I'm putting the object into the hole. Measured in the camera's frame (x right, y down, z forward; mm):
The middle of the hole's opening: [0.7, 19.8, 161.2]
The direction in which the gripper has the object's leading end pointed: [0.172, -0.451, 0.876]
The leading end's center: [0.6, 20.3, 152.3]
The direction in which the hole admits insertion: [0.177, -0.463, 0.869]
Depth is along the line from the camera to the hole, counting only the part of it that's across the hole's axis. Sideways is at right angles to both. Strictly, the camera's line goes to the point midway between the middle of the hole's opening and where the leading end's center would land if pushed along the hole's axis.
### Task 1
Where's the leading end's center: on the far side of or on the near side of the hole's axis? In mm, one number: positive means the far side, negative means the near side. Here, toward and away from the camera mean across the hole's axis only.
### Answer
-3.9

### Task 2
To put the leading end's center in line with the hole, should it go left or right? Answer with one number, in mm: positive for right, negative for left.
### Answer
-0.4

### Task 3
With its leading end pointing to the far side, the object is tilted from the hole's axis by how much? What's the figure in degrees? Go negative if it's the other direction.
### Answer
0.8
